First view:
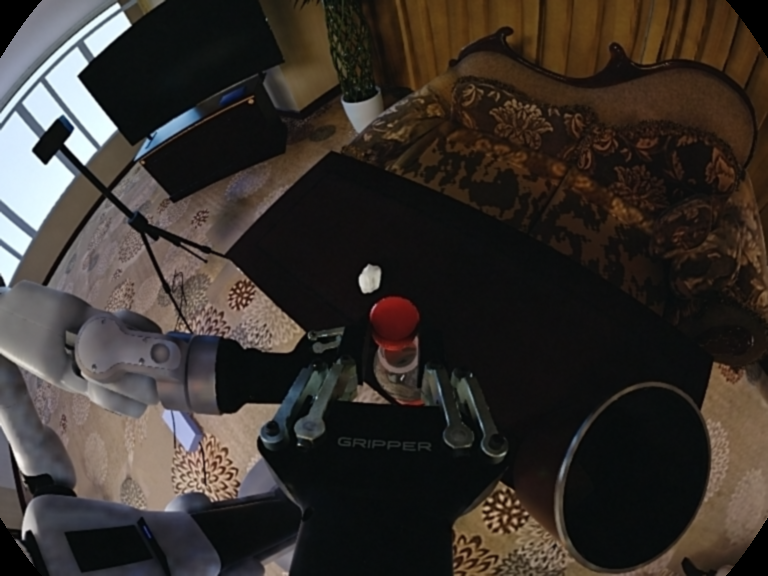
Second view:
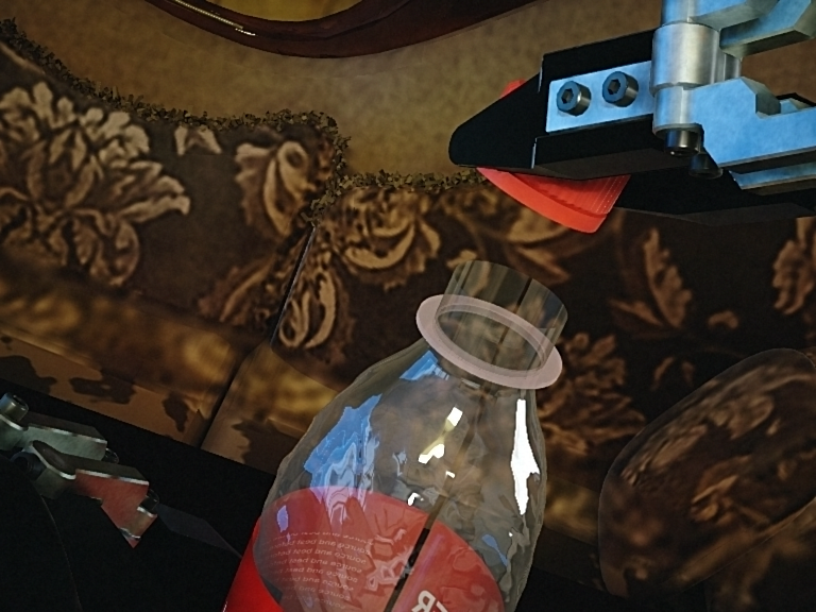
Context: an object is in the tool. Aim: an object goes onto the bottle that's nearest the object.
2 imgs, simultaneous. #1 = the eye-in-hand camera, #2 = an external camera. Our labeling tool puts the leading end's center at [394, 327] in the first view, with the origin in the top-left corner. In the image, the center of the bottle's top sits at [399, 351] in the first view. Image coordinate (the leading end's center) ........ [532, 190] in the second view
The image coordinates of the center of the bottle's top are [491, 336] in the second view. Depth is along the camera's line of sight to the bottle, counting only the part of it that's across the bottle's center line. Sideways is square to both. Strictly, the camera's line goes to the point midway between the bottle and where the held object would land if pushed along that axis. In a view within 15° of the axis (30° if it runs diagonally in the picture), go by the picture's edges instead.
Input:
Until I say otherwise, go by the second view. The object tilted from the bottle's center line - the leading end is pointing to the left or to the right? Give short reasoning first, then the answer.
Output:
Leading end at [532, 190]
10 mm back along its center line: [558, 148]
If it were straight, that would be at [551, 146]
The difference has a component of 6.4 px to the right
At about 5.02 px/mm, that's 6.4 / 5.02 = 1.3 mm
Its top leans asin(1.3 / 10) = 7° that way, so its leading end points to the left
So: Left
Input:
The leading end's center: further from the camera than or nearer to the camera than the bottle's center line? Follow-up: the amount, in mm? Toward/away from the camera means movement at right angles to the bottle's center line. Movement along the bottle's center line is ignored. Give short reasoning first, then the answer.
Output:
The second view: leading end at [532, 190], bottle at [491, 336]
The first view: leading end at [394, 327], bottle at [399, 351]
Let g be the gap along the axis, d the offset away from the second view's camera, and s the offset to the right in the second view
s ≈ -4.7 mm
In the second view it looks 30.3 mm out along the axis: 0.9 g + 0.44 d = 30.3
In the first view it looks 4.3 mm across the axis (right is positive): 0.97 d + 0.24 s = 4.3
Solving: g = 30.9 mm, d = 5.6 mm
So: Further, 5.6 mm
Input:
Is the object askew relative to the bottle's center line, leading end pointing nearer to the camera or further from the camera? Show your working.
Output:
If it were straight, the object would be seen about 71° from end-on
It's seen about 78° from end-on
Its top leans 78 - 71 = 7° further from the camera, so its leading end points nearer to the camera
So: Nearer
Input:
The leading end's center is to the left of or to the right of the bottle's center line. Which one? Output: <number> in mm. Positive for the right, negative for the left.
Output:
-4.7
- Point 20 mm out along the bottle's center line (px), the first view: [395, 343]
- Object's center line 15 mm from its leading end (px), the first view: [394, 319]
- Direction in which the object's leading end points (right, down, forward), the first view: [0.02, 0.45, 0.89]
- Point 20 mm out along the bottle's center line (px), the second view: [528, 255]
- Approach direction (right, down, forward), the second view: [-0.35, 0.83, 0.44]
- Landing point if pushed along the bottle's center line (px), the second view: [475, 316]
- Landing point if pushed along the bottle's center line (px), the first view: [401, 341]
